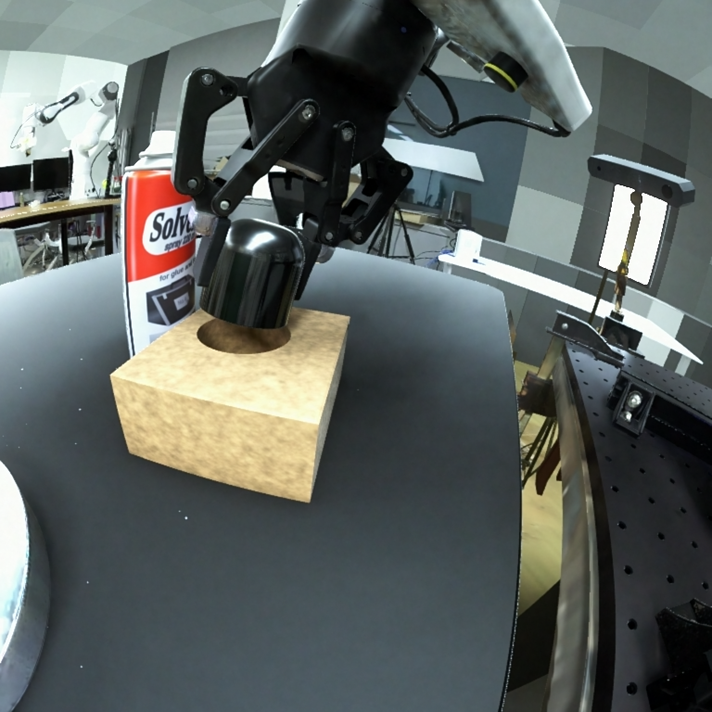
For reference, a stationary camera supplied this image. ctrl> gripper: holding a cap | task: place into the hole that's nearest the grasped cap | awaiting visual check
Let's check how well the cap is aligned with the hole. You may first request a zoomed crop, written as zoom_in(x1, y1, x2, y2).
zoom_in(140, 180, 360, 400)
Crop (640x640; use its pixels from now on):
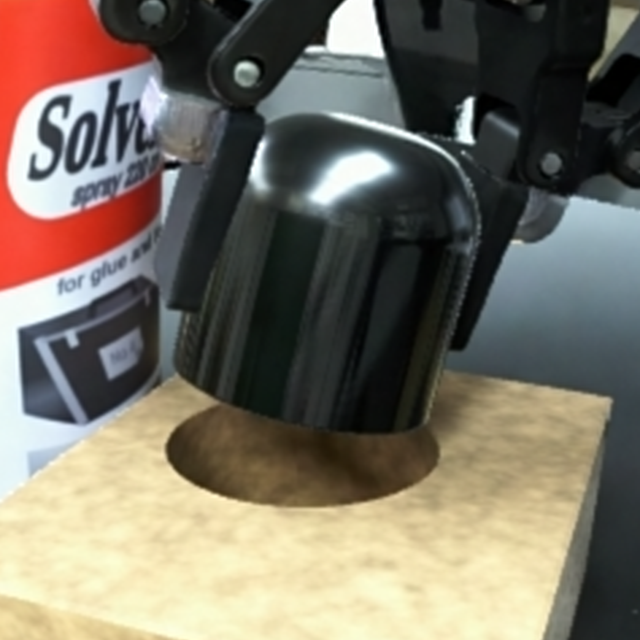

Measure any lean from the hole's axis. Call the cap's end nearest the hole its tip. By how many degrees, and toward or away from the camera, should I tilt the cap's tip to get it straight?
4 degrees, away from the camera.

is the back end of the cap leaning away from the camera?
yes

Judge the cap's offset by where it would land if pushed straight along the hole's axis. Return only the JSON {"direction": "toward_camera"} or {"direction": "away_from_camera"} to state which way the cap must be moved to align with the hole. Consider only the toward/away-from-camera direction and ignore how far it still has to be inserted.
{"direction": "toward_camera"}

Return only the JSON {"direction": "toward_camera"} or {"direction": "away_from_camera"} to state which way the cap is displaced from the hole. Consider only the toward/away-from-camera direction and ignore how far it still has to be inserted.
{"direction": "away_from_camera"}
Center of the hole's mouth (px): [302, 444]
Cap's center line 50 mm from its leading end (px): [369, 135]
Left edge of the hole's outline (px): [166, 442]
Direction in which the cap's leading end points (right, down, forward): [-0.32, 0.90, 0.30]

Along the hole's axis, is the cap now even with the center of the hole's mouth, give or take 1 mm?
No
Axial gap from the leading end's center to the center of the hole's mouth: 11.5 mm
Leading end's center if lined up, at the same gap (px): [304, 389]
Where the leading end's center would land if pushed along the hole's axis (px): [299, 437]
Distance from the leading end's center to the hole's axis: 3.2 mm
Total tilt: 12 deg
